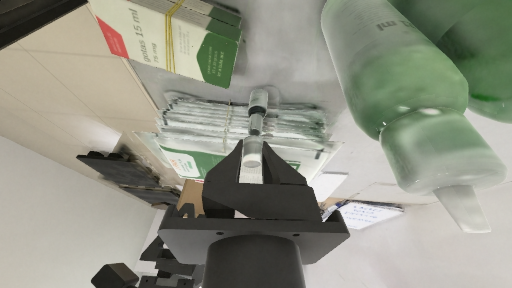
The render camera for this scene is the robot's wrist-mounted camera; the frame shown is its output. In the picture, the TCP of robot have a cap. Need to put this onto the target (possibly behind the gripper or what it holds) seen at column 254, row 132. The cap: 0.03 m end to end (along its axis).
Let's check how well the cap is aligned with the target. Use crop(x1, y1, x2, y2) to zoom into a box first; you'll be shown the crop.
crop(210, 100, 310, 200)
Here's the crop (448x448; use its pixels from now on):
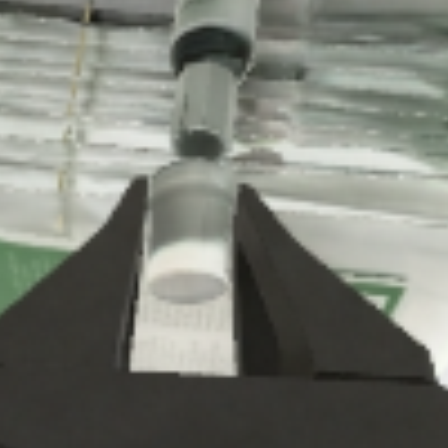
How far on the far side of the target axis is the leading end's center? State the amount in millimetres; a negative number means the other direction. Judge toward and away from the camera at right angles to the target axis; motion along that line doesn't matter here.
-9.6
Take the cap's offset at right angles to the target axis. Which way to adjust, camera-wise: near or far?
Far.
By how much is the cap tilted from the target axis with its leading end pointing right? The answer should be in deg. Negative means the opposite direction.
-2
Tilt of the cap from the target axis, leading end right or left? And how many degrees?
Left, 2°
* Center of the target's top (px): (200,146)
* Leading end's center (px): (194,181)
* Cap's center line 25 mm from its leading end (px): (188,271)
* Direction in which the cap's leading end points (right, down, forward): [0.04, -0.83, 0.55]
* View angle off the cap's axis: 55°
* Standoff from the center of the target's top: 18.6 mm
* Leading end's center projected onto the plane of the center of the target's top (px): (200,123)
